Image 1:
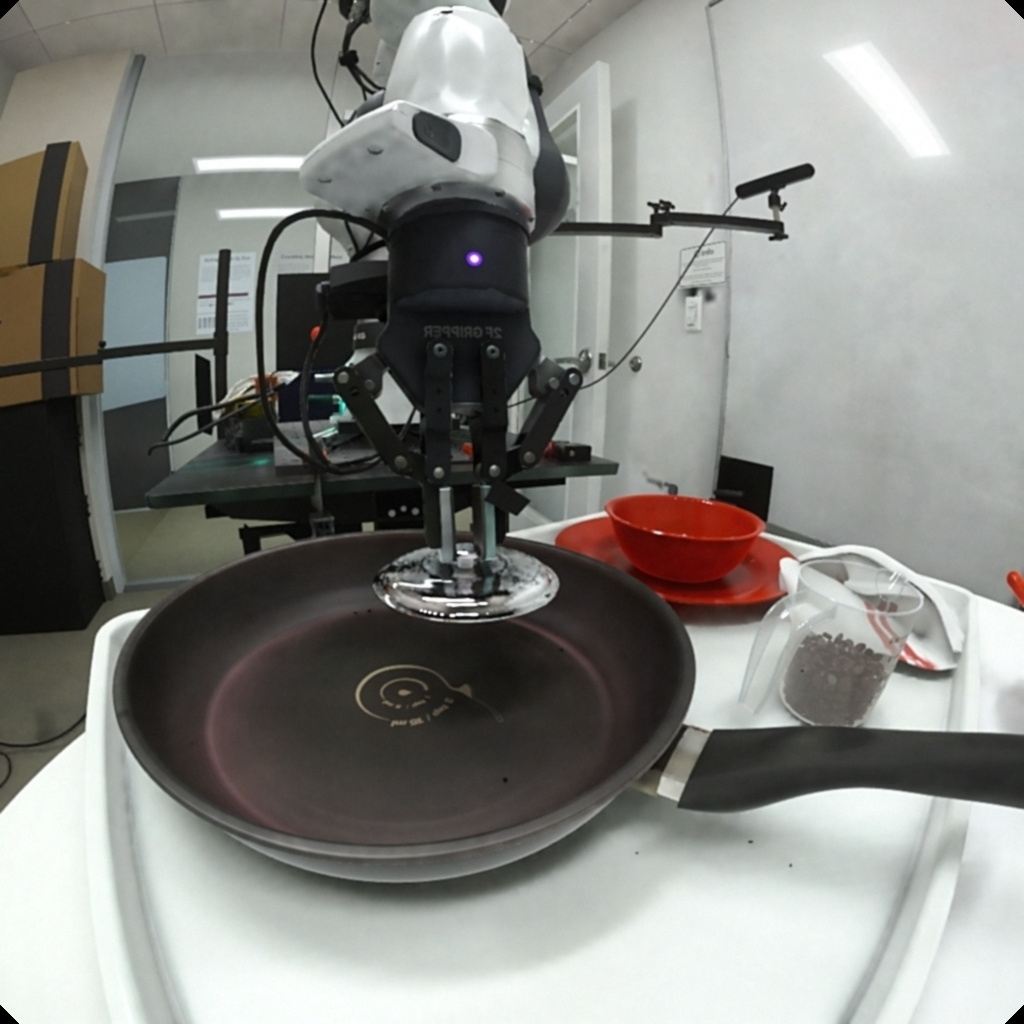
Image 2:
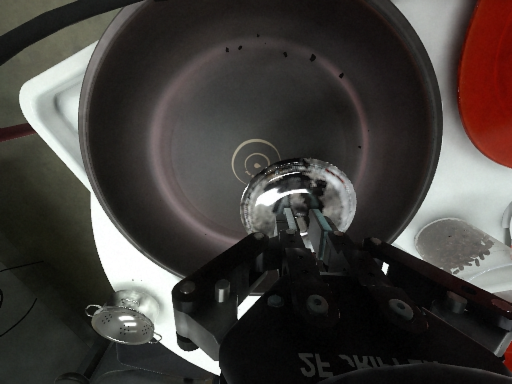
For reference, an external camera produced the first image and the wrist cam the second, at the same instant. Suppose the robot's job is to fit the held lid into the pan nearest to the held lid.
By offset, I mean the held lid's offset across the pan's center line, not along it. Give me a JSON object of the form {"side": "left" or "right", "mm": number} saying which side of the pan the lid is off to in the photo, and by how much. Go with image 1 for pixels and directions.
{"side": "right", "mm": 36.2}

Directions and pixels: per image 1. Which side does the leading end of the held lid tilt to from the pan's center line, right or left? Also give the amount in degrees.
0 degrees

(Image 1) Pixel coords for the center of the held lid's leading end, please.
[465, 580]

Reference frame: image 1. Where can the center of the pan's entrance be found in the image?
[399, 614]

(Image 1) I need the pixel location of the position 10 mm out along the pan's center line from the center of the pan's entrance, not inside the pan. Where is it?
[398, 597]

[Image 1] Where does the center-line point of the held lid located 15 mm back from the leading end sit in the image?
[465, 553]

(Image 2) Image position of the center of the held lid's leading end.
[296, 211]

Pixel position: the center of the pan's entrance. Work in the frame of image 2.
[256, 189]

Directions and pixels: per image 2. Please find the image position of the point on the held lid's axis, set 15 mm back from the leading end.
[299, 222]

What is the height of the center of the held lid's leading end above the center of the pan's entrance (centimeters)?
2.05 cm

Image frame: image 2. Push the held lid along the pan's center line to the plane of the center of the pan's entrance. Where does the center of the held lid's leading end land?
[293, 199]

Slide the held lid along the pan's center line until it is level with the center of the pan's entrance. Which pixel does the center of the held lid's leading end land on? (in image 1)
[466, 615]
